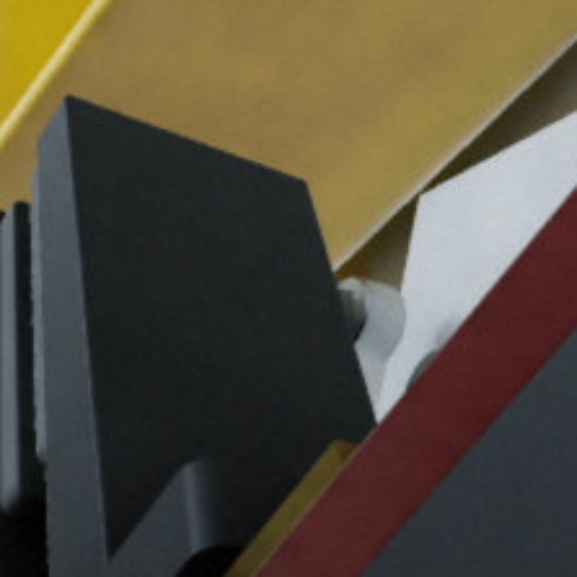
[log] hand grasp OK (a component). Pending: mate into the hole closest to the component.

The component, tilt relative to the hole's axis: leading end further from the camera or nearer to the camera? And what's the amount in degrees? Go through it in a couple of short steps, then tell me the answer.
Leading end at [385, 326]
10 mm back along its center line: [309, 303]
If it were straight, that would be at [308, 292]
The difference has a component of 4.3 px nearer to the camera
At about 3.65 px/mm, that's 4.3 / 3.65 = 1.2 mm
Its back end leans asin(1.2 / 10) = 7° that way, so its leading end points further from the camera
Answer: 7 deg further
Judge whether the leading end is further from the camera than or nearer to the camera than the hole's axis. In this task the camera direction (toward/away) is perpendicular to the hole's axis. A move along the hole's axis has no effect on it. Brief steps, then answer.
Leading end at [385, 326], hole at [426, 393]
Gap along the axis ≈ 6.7 mm
Pushed straight in, it lands at [435, 348]
Its miss has a component of 8.3 px further from the camera
Scale that way ≈ 4.31 px/mm
Offset = 8.3 / 4.31 = 1.9 mm
Answer: Further
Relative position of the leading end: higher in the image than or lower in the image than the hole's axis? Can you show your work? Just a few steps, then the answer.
Leading end at [385, 326], hole at [426, 393]
Gap along the axis ≈ 6.7 mm
Pushed straight in, it lands at [435, 348]
Its miss has a component of 45.3 px toward the top of the picture
Scale that way ≈ 9.26 px/mm
Offset = 45.3 / 9.26 = 4.9 mm
Answer: Higher
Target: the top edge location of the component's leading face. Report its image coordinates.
[396, 288]
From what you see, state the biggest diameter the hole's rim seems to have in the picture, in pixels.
96
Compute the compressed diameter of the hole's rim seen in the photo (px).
45
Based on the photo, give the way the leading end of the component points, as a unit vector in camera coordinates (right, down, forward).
[0.83, 0.35, 0.44]
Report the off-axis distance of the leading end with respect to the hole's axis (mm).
5.3
